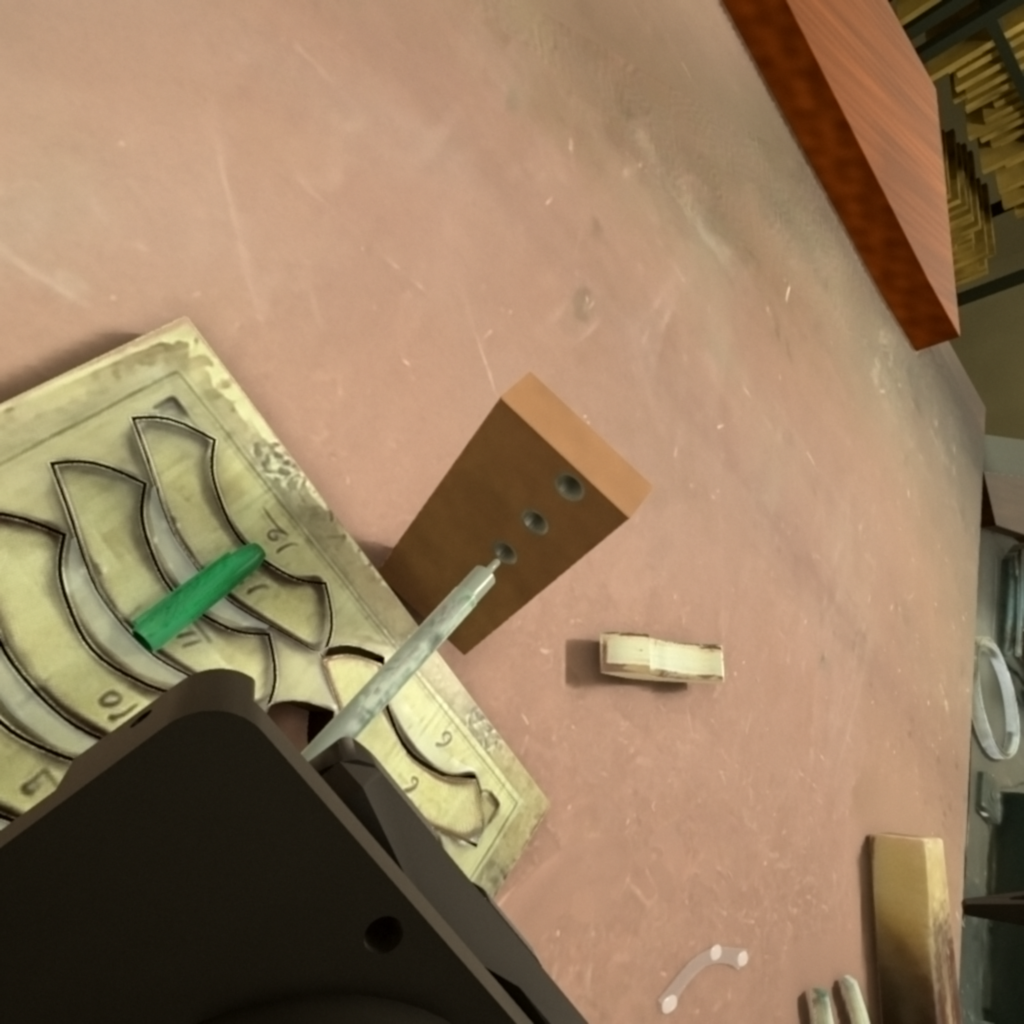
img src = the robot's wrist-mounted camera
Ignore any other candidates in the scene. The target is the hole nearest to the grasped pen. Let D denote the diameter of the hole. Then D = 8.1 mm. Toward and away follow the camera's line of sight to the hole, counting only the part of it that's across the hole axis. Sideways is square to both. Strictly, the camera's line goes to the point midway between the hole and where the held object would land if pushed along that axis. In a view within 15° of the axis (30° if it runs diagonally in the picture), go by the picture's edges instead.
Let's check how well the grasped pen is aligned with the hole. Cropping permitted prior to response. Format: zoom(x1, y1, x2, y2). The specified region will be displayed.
zoom(420, 500, 570, 650)
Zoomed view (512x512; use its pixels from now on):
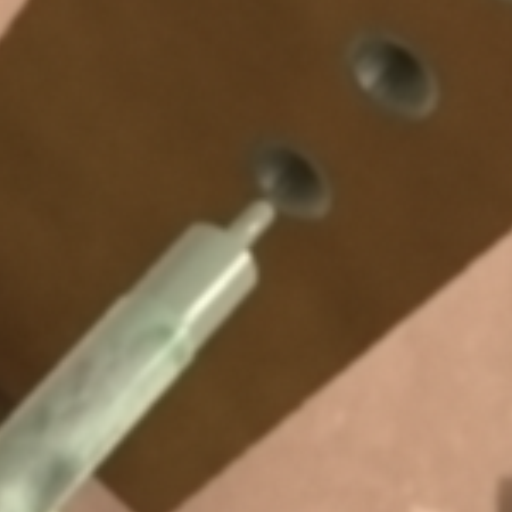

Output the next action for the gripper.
It's lined up and straight, so push it straight in.
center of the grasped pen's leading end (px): (267, 205)
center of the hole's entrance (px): (390, 75)
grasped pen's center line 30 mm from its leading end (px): (57, 436)
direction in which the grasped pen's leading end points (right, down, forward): [0.55, -0.57, 0.61]
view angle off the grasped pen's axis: 55.9 degrees
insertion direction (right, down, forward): [0.53, -0.56, 0.64]

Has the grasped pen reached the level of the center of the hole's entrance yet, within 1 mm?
no
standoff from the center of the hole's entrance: 20.0 mm
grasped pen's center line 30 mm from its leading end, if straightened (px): (62, 432)
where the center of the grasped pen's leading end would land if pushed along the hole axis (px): (385, 75)
